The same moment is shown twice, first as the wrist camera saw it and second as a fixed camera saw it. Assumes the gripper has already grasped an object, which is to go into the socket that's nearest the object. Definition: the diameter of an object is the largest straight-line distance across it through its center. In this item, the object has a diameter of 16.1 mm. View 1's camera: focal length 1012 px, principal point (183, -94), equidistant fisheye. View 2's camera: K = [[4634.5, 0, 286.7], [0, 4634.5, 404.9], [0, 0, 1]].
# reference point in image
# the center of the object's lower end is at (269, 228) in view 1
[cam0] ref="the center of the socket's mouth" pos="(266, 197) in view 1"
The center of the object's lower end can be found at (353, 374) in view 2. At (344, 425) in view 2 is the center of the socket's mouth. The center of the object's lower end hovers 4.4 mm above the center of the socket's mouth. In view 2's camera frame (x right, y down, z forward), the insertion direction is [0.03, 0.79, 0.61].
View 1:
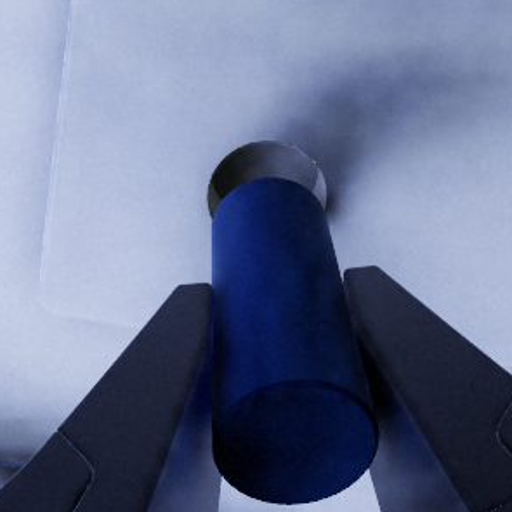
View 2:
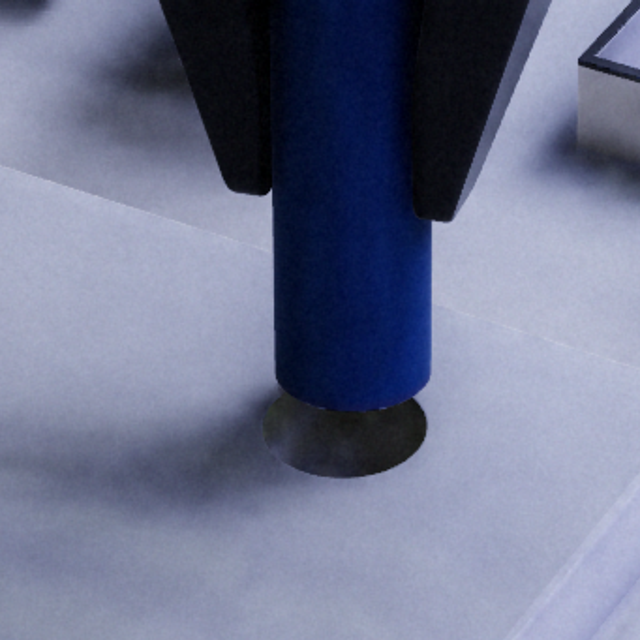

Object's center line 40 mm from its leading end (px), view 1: (289, 394)
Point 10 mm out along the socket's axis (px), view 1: (269, 221)
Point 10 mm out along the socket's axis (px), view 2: (342, 348)
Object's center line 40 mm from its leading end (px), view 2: (351, 26)
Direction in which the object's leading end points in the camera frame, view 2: [0.01, 0.85, 0.52]
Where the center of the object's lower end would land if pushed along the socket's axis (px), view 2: (353, 407)
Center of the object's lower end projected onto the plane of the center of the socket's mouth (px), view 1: (268, 217)

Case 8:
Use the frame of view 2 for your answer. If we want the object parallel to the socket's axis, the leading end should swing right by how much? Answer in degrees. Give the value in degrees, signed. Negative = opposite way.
1

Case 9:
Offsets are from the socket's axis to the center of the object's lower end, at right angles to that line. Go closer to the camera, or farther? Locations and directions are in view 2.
Closer.

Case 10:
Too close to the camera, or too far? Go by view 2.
Too far.

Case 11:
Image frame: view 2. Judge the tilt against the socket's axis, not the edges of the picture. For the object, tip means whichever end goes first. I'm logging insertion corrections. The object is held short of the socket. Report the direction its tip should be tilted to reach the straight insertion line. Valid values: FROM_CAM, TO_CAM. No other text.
FROM_CAM
